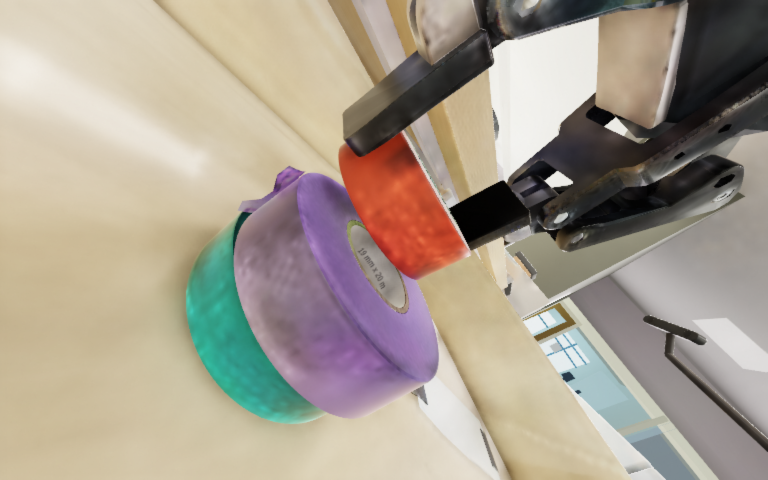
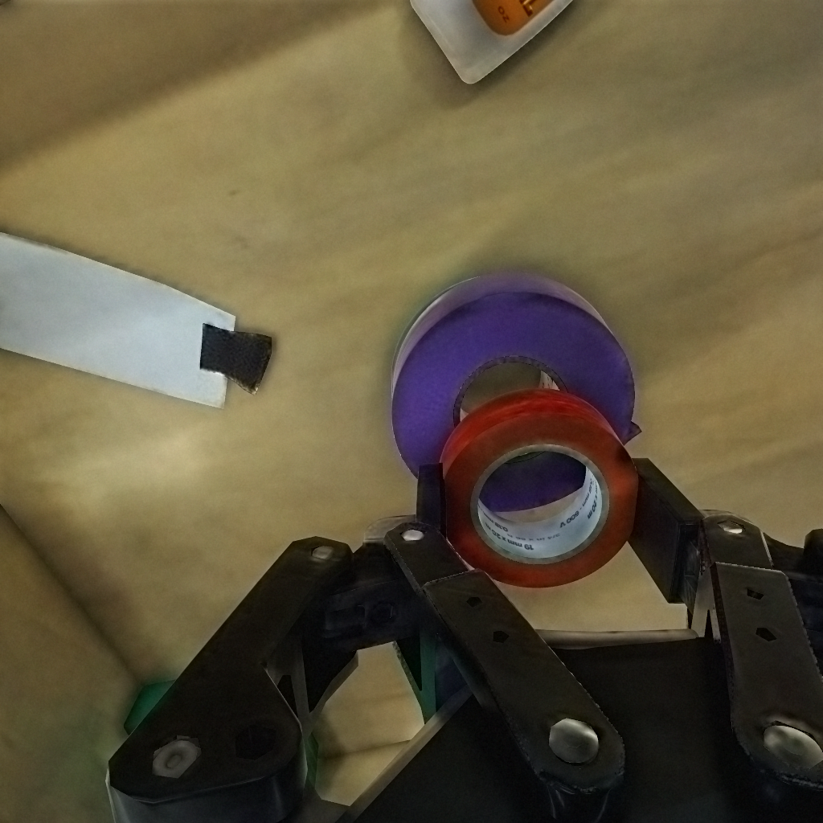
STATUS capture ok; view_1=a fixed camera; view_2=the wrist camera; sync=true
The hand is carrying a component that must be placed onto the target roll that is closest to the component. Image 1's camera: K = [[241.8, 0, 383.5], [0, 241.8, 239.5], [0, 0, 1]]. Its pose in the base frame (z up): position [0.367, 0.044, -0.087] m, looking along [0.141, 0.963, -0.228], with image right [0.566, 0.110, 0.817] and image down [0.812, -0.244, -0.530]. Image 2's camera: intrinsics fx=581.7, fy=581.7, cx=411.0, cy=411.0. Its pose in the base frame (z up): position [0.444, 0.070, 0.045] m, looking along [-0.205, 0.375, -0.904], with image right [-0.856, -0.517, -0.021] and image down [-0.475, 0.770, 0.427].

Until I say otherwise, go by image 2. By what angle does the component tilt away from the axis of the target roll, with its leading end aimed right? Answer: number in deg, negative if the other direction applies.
-1.8
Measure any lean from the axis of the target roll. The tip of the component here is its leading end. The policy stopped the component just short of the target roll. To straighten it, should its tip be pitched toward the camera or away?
Its tip should be pitched toward the camera.
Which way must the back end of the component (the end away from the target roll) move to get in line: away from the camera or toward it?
Away from the camera
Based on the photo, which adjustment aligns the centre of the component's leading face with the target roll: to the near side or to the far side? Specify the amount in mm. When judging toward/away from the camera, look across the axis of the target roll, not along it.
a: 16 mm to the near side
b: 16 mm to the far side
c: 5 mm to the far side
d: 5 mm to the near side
a
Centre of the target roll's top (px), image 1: (381, 262)
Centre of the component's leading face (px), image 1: (385, 213)
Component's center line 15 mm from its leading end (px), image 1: (423, 191)
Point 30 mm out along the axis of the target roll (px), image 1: (462, 212)
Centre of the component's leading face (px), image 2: (528, 473)
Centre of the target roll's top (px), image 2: (511, 413)
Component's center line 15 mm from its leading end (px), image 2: (538, 497)
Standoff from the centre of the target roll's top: 9 mm
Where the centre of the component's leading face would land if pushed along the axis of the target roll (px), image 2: (524, 458)
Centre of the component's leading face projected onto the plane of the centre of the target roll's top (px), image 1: (365, 226)
